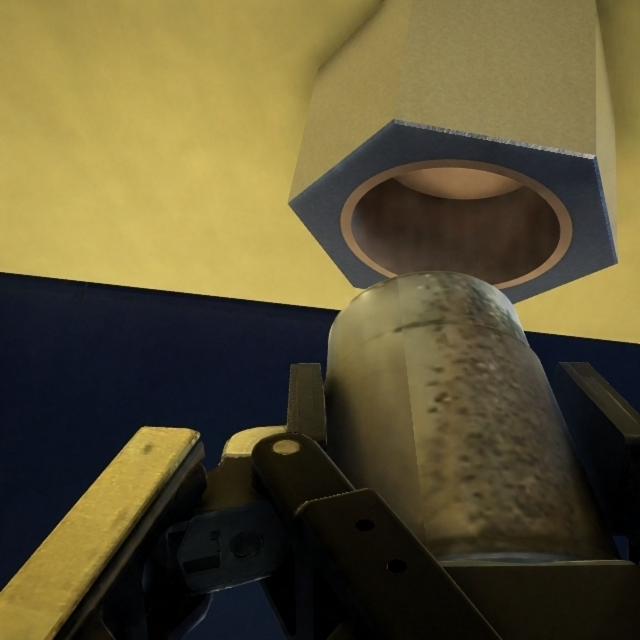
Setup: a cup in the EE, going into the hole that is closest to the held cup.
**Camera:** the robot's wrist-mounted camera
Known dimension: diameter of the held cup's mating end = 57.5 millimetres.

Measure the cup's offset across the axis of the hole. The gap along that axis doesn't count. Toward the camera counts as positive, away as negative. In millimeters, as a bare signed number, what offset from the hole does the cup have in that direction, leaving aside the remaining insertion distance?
10.2

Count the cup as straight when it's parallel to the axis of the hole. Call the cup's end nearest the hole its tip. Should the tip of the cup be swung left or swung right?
It should be swung right.

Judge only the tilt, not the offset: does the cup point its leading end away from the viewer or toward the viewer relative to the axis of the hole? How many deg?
away, 12.4°

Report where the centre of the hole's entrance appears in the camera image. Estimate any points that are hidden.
(452, 235)

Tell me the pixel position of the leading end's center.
(421, 332)

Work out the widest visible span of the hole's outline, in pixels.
209 px

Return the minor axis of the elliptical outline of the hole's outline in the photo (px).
119 px

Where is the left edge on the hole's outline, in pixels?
(348, 226)

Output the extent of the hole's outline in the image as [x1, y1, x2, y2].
[351, 167, 559, 287]

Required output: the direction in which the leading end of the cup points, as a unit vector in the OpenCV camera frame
[-0.02, -0.77, 0.64]

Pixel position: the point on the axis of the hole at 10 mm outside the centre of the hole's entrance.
(449, 264)

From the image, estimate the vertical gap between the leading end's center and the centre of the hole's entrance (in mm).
37.7 mm

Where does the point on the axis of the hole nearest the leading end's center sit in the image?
(440, 350)

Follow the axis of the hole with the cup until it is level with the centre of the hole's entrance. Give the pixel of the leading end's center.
(434, 213)

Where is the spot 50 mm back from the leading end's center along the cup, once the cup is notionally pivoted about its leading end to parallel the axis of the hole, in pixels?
(398, 527)
